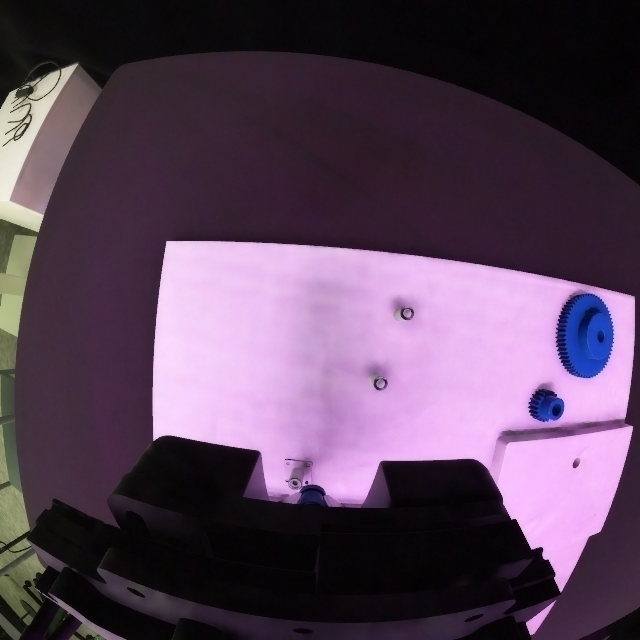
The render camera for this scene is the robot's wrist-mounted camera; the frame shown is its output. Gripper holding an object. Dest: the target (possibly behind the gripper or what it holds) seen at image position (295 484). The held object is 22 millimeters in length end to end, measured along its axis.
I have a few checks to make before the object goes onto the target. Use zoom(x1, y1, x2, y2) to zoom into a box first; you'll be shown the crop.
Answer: zoom(270, 430, 370, 530)
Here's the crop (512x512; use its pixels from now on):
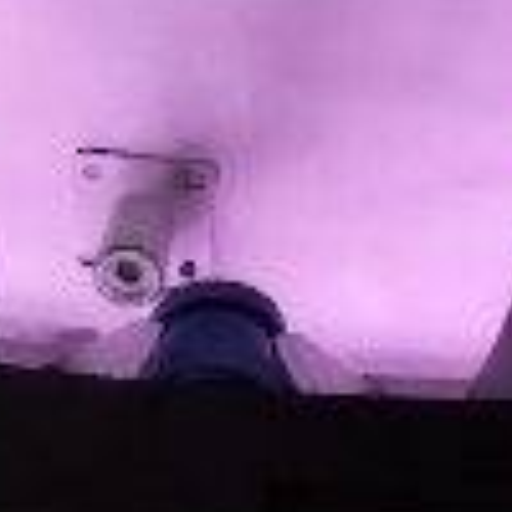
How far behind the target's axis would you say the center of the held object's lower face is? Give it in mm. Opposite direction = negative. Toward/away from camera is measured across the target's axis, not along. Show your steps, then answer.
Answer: Leading end at [217, 329], target at [128, 278]
Gap along the axis ≈ 16.5 mm
Pushed straight on, it lands at [225, 259]
Its miss has a component of 34.5 px toward the viewer
Scale that way ≈ 7.55 px/mm
Offset = 34.5 / 7.55 = 4.6 mm
=> -4.6
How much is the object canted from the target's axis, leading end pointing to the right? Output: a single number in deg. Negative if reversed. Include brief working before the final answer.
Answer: Leading end at [217, 329]
10 mm back along its center line: [213, 388]
If it were straight, that would be at [212, 378]
The difference has a component of 2.7 px to the right
At about 10.37 px/mm, that's 2.7 / 10.37 = 0.3 mm
Its back end leans asin(0.3 / 10) = 2° that way, so its leading end points to the left
=> -2
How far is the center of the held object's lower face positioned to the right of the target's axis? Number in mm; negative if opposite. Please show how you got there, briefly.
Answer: Leading end at [217, 329], target at [128, 278]
Gap along the axis ≈ 16.5 mm
Pushed straight on, it lands at [225, 259]
Its miss has a component of 92.2 px to the right
Scale that way ≈ 8.95 px/mm
Offset = 92.2 / 8.95 = 10.3 mm
=> 10.3
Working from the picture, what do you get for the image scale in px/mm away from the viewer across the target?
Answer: 7.5
